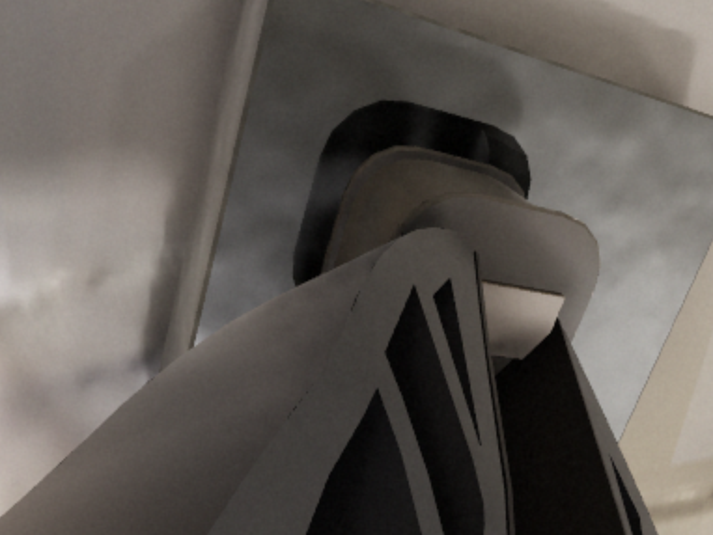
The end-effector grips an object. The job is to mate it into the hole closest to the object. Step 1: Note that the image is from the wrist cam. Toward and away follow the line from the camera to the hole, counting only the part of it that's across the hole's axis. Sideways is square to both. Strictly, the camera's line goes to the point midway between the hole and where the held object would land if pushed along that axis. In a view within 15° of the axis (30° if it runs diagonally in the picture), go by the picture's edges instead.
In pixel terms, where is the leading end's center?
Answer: (423, 249)

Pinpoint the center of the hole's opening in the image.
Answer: (416, 226)

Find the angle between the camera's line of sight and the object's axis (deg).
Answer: 30

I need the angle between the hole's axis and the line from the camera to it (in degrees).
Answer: 30

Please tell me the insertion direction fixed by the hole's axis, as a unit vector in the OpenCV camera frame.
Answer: [-0.36, -0.40, 0.84]

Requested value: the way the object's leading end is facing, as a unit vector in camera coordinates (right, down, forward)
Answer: [-0.32, -0.41, 0.86]

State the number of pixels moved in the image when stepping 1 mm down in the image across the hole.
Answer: 7.3

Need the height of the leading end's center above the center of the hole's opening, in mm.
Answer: 1.2

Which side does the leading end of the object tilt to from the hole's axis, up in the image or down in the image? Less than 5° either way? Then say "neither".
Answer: neither

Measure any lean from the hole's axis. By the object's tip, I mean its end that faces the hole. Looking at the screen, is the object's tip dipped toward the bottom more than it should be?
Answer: No

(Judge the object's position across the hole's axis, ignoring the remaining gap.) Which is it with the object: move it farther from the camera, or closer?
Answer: Move it closer to the camera, 2.6 mm.

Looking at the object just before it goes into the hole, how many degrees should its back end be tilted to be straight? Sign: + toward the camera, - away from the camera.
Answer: -2°

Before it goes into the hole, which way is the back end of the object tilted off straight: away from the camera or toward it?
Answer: The back end is tilted 2° toward the camera.
